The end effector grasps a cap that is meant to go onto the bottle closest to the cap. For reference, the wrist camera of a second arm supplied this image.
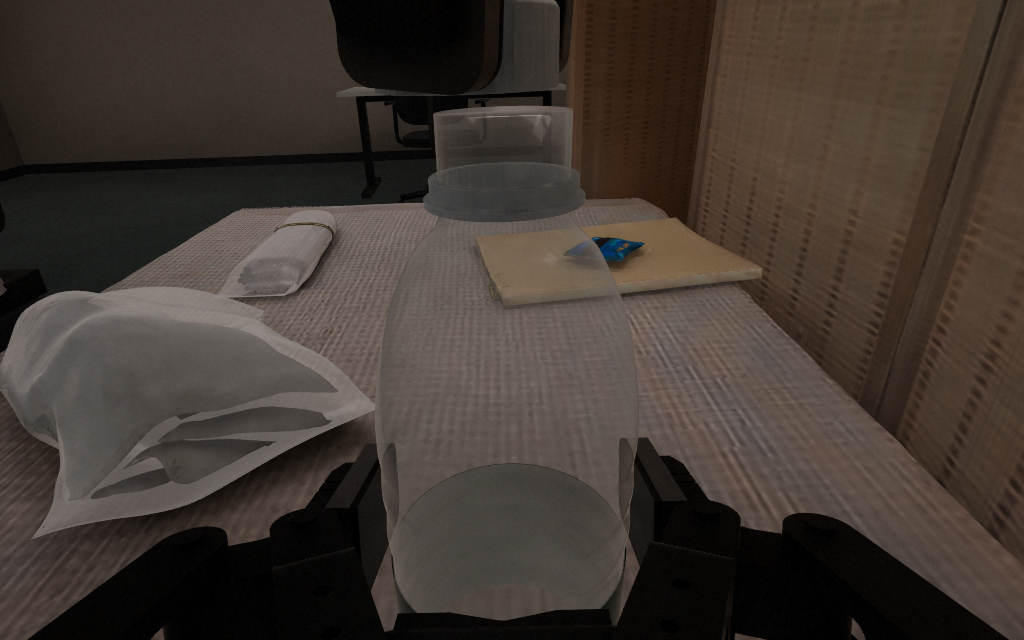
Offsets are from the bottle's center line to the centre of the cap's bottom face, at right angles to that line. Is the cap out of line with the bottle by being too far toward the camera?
Yes
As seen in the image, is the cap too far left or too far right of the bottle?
Too far left
